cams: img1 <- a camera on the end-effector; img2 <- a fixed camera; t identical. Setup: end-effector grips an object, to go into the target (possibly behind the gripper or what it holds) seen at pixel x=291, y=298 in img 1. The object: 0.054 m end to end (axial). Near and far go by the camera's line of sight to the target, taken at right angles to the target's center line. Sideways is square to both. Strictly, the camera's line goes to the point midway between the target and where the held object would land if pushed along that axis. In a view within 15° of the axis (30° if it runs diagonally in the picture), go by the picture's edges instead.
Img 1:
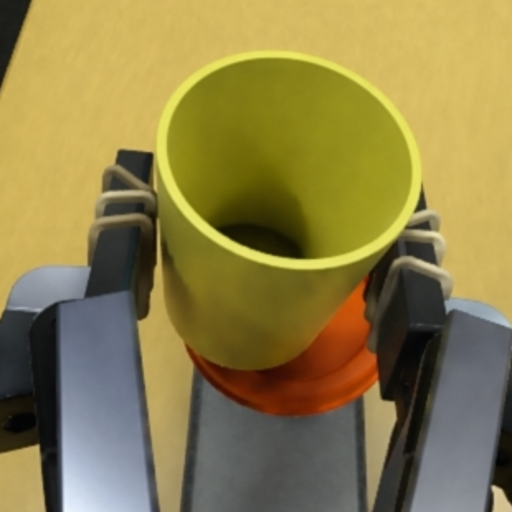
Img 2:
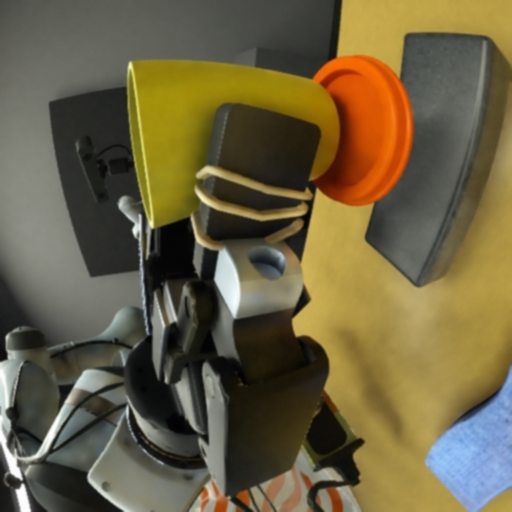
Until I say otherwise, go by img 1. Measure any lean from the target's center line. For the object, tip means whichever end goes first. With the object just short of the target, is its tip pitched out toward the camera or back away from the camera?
Back away from the camera
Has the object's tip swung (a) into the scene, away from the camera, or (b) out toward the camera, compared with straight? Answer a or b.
a
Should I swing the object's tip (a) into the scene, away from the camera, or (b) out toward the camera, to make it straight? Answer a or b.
b
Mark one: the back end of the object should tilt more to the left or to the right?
left
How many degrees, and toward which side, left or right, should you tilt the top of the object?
10 degrees, left
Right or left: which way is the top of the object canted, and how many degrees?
Right, 10 degrees
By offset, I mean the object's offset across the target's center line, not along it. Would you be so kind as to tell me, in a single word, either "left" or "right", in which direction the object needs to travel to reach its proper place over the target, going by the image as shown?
right
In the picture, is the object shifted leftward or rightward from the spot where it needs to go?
It's shifted leftward.
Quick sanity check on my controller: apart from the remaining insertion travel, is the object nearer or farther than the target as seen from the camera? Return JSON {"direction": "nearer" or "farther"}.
{"direction": "nearer"}
